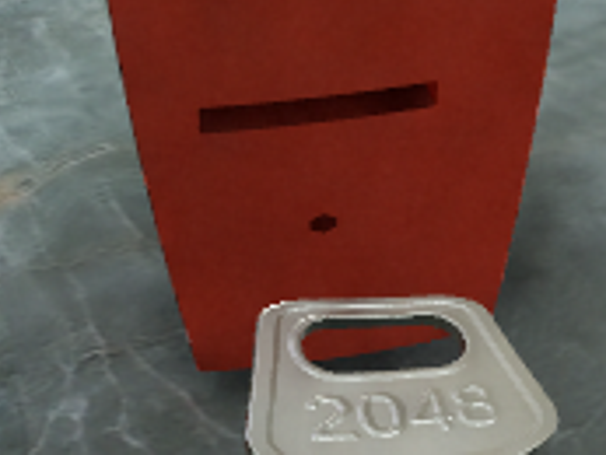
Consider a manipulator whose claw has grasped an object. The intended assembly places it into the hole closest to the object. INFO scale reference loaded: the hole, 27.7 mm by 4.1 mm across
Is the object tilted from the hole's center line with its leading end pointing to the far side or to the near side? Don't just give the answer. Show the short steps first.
Leading end at (371, 303)
10 mm back along its center line: (395, 388)
If it were straight, that would be at (397, 392)
The difference has a component of 3.8 px to the near side
At about 4.66 px/mm, that's 3.8 / 4.66 = 0.8 mm
Its rear end leans asin(0.8 / 10) = 5° that way, so its leading end points to the far side
Answer: far side

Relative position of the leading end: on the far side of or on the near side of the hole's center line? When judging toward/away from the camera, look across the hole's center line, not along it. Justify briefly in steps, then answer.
Leading end at (371, 303), hole at (319, 110)
Gap along the axis ≈ 25.1 mm
Pushed straight in, it lands at (324, 129)
Its miss has a component of 20.2 px to the far side
Scale that way ≈ 6.16 px/mm
Offset = 20.2 / 6.16 = 3.3 mm
Answer: far side

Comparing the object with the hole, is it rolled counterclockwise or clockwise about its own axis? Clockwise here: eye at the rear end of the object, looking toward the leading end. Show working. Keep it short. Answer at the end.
Across its leading end, its midline runs from (262, 302) to (472, 297)
Matched to the hole, that would run from (262, 315) to (476, 284)
So it's rolled about 12° clockwise
Answer: clockwise

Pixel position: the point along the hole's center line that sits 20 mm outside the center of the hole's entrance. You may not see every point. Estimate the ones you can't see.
(355, 243)
